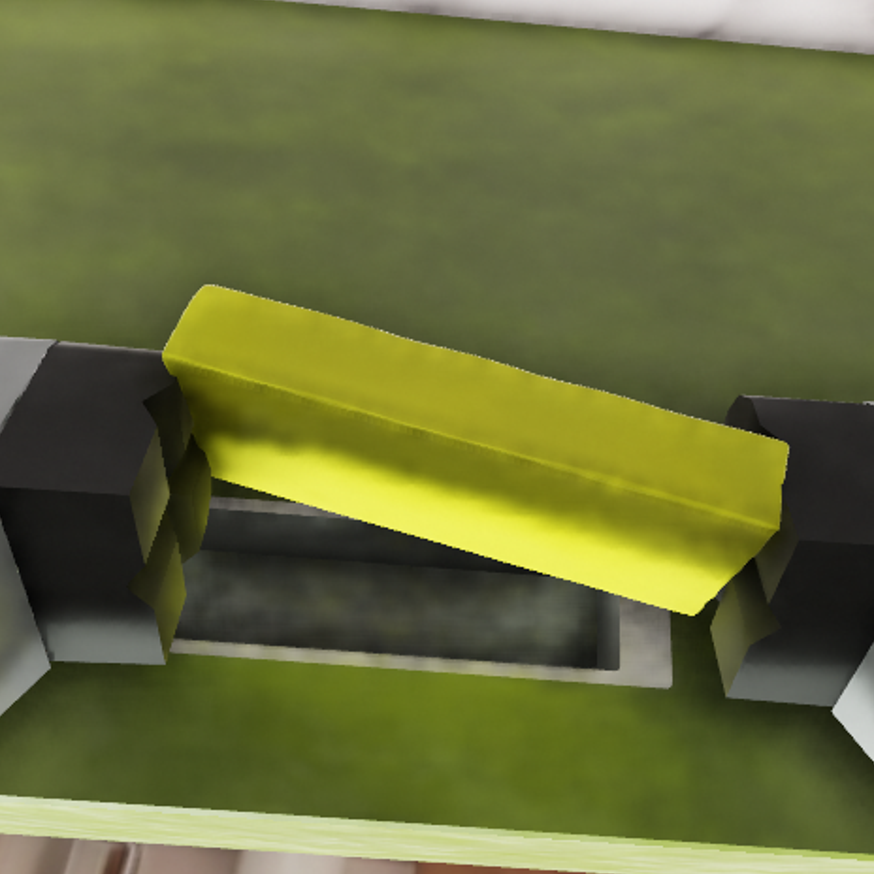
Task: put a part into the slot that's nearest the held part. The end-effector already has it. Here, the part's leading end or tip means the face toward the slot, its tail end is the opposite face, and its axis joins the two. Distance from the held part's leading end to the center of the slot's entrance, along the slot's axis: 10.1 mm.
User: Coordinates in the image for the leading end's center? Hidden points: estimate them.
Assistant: (458, 510)
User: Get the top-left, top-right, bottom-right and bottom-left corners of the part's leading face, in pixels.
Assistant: (236, 409), (708, 543), (696, 618), (206, 476)
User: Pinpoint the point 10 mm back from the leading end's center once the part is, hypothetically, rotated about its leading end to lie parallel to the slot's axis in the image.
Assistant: (465, 457)
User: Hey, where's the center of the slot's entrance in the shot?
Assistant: (357, 583)
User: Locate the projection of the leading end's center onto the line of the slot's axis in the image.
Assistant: (353, 543)
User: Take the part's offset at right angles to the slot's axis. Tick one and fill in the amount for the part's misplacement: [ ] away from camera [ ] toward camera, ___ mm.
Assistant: Away from camera, 3.1 mm
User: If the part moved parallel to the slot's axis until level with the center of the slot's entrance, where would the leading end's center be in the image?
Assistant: (452, 553)
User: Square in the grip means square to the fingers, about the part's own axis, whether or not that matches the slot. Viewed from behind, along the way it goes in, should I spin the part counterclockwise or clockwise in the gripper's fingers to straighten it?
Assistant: counterclockwise
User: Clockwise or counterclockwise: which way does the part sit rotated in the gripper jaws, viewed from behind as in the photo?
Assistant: Clockwise
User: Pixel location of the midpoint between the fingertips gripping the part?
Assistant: (463, 426)
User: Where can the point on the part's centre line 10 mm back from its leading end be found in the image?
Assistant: (467, 458)
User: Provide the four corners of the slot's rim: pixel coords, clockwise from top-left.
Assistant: (108, 500), (618, 539), (621, 671), (74, 631)
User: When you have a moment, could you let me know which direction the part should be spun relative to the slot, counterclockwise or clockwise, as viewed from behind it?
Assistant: Counterclockwise
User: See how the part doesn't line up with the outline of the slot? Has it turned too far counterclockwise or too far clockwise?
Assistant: clockwise
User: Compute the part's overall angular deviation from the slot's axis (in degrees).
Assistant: 1
